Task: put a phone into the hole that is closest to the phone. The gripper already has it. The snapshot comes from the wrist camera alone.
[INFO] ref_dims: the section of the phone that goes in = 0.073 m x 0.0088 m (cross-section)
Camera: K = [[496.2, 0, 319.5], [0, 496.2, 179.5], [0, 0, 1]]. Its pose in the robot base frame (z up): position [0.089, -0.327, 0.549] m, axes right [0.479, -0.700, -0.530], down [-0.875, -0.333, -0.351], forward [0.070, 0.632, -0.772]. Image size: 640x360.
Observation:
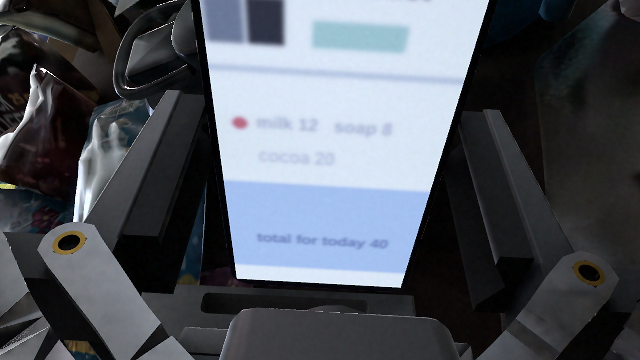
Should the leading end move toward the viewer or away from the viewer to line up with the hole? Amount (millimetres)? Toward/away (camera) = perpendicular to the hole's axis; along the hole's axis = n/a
2 mm toward
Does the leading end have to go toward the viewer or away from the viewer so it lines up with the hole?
toward
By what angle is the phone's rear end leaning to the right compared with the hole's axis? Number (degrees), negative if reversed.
0
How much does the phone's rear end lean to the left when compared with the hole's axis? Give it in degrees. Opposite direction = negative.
0
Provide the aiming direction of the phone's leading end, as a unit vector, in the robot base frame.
[-0.58, 0.26, -0.77]
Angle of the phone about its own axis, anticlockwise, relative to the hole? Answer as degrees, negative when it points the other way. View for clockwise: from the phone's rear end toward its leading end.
0
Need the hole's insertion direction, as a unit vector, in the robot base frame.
[-0.59, 0.24, -0.77]
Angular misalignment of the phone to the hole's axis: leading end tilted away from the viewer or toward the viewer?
away
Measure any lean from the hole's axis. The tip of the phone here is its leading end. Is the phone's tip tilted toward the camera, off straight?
No.
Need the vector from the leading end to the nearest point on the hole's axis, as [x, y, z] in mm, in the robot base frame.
[-7.5, 8.7, 8.4]
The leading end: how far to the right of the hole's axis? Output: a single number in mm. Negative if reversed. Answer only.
14
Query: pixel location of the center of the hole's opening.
[285, 306]
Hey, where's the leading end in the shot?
[318, 281]
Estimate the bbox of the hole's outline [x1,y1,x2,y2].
[199, 292, 369, 321]
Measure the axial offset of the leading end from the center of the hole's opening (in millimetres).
18
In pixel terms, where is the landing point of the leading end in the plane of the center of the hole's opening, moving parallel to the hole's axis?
[317, 303]
